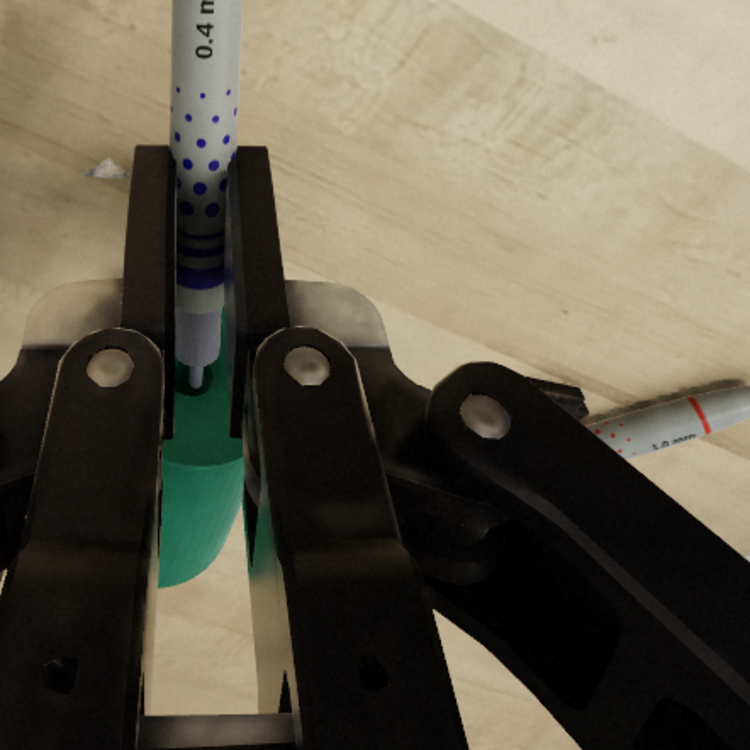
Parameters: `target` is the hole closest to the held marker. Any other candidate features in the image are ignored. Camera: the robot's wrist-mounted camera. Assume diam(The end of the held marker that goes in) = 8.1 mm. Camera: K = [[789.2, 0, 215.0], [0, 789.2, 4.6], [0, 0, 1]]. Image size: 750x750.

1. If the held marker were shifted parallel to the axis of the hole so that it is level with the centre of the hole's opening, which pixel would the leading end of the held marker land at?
[194, 389]
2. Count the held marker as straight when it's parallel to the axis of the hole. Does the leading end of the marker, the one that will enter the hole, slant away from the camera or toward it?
toward
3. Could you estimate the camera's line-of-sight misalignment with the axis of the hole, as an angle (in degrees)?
39.8°
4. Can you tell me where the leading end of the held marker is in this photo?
[195, 386]
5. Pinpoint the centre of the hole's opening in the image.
[189, 374]
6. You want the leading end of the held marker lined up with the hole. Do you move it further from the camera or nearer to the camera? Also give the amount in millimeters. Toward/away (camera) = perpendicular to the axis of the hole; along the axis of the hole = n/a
Further, 2.6 mm
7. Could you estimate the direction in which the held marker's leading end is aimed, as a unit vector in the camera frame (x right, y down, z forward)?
[-0.03, 0.94, 0.33]
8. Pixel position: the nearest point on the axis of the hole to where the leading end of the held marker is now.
[190, 371]
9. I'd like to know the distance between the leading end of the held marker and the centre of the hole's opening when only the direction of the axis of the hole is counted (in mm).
0.9 mm
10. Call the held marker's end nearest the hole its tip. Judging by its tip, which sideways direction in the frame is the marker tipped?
Right
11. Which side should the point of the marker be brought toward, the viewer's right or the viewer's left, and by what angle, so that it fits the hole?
The viewer's left, 13.3°
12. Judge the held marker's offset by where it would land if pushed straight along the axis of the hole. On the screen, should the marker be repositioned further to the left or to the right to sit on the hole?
It should be repositioned further to the left.
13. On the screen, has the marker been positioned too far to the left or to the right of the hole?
It has been positioned too far to the right.
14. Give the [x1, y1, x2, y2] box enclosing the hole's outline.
[165, 353, 213, 396]
